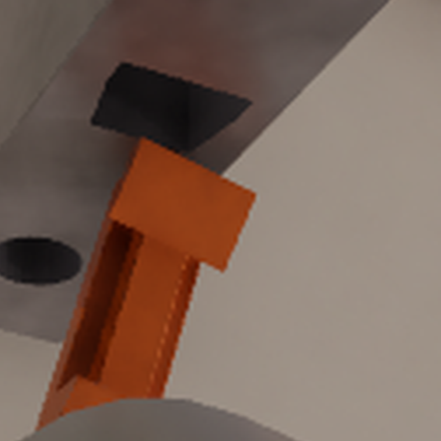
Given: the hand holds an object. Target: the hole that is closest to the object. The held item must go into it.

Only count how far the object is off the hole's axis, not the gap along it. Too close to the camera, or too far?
Too far.
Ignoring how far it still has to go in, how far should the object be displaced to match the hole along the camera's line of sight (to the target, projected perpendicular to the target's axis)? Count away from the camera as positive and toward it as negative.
-14 mm
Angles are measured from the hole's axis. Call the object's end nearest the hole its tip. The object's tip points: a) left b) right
b
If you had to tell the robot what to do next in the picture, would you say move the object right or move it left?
I'd say move it left.
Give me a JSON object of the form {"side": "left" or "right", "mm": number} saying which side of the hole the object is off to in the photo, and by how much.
{"side": "right", "mm": 3}
